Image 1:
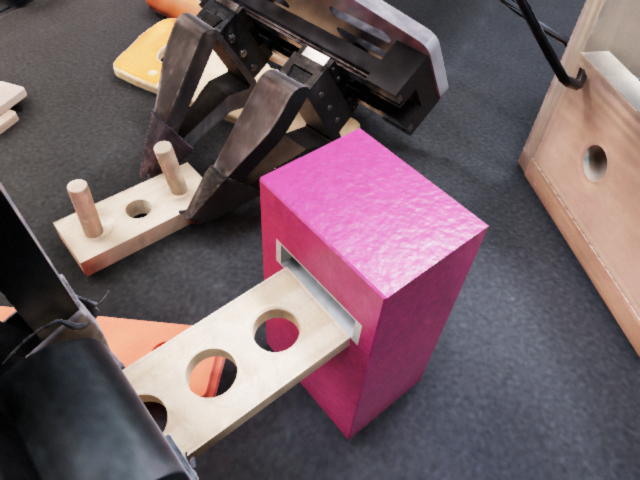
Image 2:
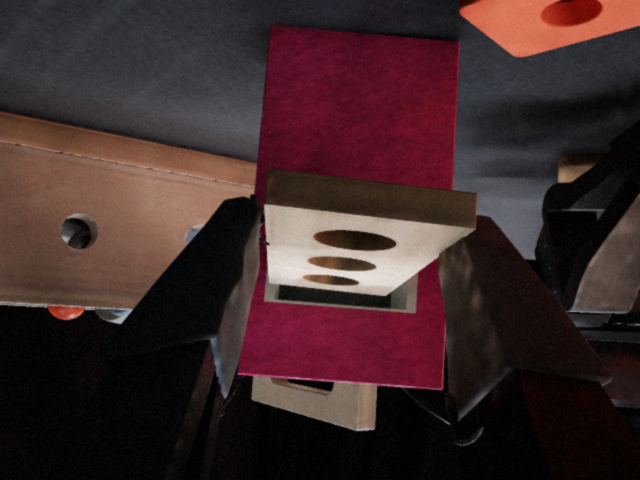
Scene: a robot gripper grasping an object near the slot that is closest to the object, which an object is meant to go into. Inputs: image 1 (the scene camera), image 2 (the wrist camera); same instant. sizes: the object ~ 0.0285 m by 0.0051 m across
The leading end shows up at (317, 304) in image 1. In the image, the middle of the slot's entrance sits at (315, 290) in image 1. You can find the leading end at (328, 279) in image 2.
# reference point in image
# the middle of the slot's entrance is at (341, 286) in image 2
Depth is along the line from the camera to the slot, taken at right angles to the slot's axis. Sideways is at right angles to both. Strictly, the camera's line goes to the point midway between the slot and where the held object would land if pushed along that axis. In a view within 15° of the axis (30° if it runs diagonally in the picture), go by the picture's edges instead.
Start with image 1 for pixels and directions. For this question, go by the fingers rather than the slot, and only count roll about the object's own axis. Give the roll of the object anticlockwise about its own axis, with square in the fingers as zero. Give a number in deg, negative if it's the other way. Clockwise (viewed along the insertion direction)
-2
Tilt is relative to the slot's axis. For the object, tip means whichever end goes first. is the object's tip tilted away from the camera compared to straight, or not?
no
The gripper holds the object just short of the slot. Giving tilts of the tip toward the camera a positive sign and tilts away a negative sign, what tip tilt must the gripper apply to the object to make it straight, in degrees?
-5°
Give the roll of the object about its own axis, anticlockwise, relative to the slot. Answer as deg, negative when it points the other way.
-2
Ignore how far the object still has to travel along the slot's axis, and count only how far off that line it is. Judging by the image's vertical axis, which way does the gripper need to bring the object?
Up
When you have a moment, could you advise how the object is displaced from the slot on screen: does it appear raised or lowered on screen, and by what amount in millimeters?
Lowered, 4 mm
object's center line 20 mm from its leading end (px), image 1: (258, 344)
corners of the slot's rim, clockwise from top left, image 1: (281, 244), (355, 320), (352, 338), (281, 263)
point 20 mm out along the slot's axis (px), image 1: (257, 327)
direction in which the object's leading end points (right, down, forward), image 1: [0.79, -0.49, 0.36]
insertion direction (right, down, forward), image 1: [0.77, -0.46, 0.44]
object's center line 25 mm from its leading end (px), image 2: (338, 260)
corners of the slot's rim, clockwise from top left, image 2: (277, 262), (408, 273), (406, 309), (274, 299)
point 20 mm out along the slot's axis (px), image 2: (348, 280)
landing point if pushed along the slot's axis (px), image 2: (327, 280)
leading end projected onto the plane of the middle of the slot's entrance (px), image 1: (323, 300)
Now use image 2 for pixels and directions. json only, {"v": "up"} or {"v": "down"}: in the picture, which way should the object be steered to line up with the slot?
{"v": "down"}
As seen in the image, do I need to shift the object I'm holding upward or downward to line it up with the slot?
downward
